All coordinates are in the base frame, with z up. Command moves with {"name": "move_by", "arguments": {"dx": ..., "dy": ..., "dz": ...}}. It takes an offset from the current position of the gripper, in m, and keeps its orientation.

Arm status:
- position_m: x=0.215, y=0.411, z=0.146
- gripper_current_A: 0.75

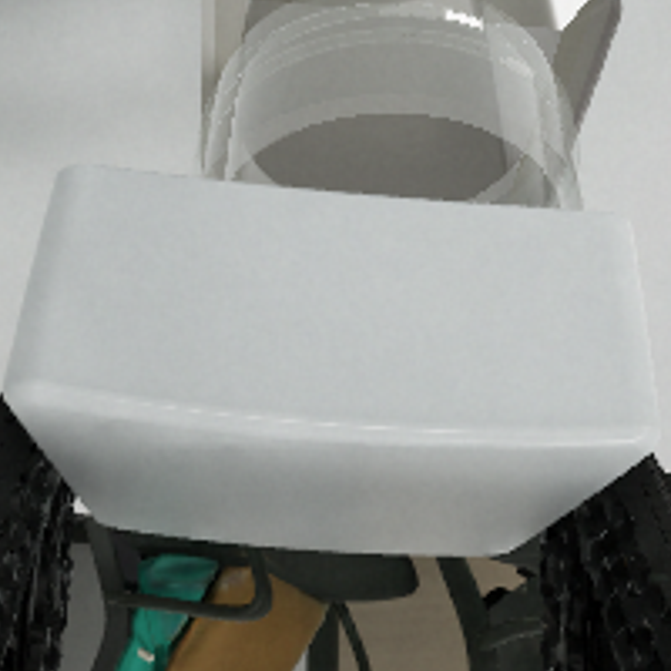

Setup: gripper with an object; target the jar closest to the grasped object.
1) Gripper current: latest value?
0.75 A
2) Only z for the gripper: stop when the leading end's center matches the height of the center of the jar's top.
{"name": "move_by", "arguments": {"dx": 0.000, "dy": 0.000, "dz": -0.014}}
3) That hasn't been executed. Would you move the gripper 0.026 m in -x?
{"name": "move_by", "arguments": {"dx": -0.026, "dy": 0.000, "dz": 0.000}}
